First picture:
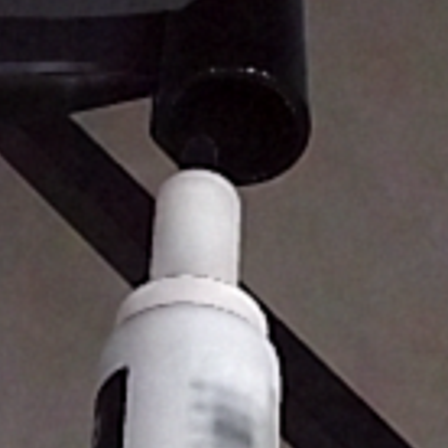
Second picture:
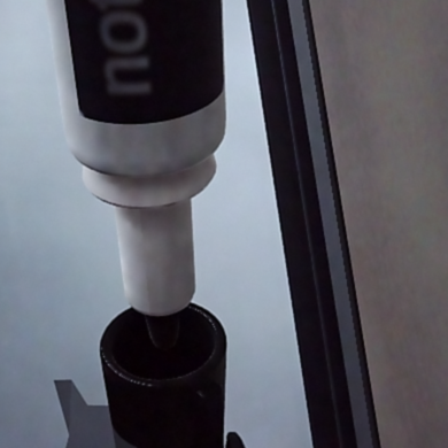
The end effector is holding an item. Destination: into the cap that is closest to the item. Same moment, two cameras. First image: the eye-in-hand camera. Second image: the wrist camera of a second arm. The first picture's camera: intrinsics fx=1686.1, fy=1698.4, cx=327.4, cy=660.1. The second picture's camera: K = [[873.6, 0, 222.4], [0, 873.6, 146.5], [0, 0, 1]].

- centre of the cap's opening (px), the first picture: [232, 130]
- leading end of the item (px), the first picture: [200, 139]
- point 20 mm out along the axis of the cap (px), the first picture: [227, 296]
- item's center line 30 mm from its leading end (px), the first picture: [188, 395]
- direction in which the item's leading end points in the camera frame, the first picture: [-0.01, -0.85, 0.52]
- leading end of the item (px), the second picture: [165, 346]
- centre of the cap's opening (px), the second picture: [163, 339]
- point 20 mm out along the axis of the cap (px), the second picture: [154, 190]
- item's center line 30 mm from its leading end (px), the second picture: [143, 102]
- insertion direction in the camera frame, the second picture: [0.01, 0.86, 0.51]
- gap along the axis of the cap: 2 mm
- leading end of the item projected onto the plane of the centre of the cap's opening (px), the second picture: [166, 357]
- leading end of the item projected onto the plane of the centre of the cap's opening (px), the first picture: [201, 127]
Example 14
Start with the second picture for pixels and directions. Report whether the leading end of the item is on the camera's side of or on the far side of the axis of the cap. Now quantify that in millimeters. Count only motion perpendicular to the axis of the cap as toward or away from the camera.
camera's side, 3 mm
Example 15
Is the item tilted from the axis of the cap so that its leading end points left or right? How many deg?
right, 1 deg
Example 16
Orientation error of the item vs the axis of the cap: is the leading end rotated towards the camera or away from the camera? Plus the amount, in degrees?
0 deg
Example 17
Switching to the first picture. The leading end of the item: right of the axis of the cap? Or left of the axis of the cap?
left
